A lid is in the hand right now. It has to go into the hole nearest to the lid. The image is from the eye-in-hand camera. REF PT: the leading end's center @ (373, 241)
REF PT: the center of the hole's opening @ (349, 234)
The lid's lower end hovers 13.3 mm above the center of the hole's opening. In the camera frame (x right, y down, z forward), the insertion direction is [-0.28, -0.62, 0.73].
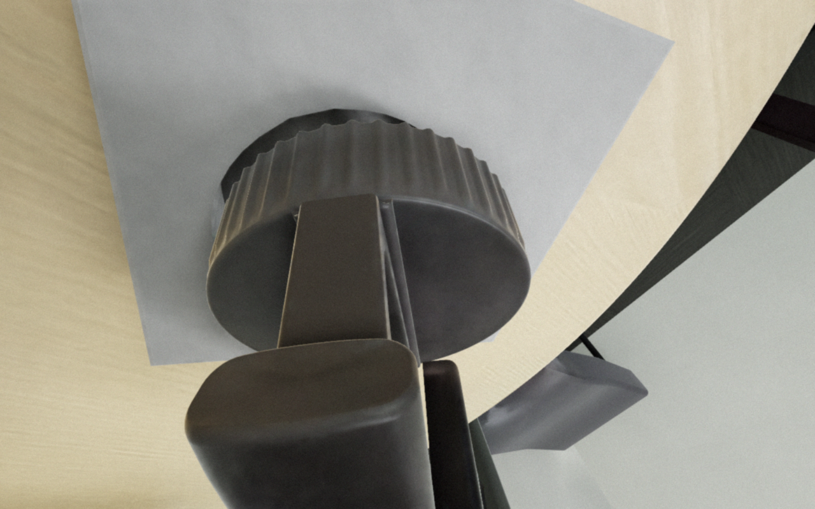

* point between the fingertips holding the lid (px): (383, 394)
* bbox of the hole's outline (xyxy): [212, 110, 463, 318]
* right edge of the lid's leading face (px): (508, 222)
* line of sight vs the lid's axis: 49.3 degrees
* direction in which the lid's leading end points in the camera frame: [-0.10, -0.78, 0.62]
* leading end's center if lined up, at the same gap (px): (357, 263)
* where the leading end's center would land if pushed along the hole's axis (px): (363, 213)
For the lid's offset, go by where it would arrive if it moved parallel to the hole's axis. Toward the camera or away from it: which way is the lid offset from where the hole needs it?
Toward
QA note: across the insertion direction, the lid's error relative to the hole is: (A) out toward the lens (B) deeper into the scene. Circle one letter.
A
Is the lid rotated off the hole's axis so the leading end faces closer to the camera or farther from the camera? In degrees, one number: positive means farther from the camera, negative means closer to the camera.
-9.7
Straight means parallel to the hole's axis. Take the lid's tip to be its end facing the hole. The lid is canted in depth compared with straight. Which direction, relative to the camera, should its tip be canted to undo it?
Away from the camera
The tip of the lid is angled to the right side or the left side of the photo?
It is angled to the right side.
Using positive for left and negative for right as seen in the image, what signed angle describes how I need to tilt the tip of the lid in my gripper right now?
12.3°
